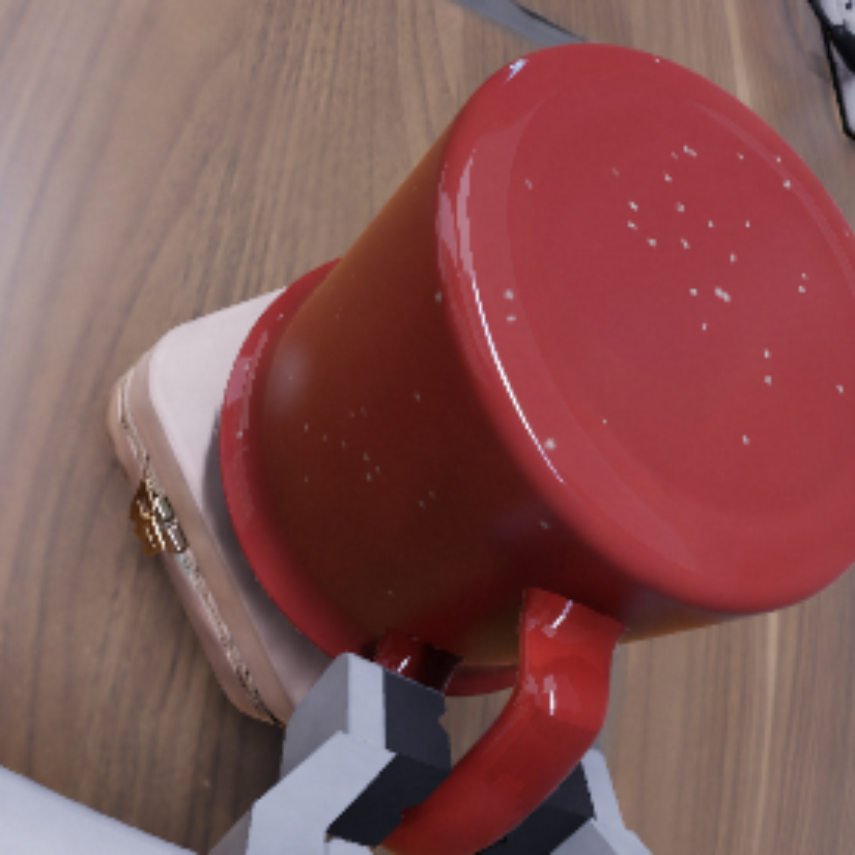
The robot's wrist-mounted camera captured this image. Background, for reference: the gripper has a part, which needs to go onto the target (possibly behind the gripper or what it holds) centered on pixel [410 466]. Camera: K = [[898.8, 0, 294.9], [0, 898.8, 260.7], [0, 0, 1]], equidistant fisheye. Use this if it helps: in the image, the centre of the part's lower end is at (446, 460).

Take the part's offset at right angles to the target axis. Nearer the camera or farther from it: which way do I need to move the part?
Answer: Farther from it.
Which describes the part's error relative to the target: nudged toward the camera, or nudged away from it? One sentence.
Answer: It's nudged toward the camera.
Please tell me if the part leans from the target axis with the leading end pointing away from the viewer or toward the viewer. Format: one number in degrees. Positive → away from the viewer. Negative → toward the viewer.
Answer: +4
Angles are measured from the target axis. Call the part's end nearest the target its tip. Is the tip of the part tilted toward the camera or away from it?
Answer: away
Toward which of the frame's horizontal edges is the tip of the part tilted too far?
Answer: Toward the bottom edge
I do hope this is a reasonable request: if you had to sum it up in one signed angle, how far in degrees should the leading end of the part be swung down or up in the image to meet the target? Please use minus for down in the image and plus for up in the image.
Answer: +7°
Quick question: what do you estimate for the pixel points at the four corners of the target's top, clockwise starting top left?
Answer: (162, 355), (464, 241), (605, 547), (337, 733)
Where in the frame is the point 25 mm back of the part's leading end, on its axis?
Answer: (511, 422)
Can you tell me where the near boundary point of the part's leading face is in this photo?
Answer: (227, 523)
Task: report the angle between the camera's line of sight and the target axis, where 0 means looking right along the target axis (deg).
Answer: 33
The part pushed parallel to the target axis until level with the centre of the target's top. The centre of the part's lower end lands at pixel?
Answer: (379, 479)
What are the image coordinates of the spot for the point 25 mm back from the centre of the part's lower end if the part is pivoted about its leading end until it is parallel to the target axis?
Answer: (525, 437)
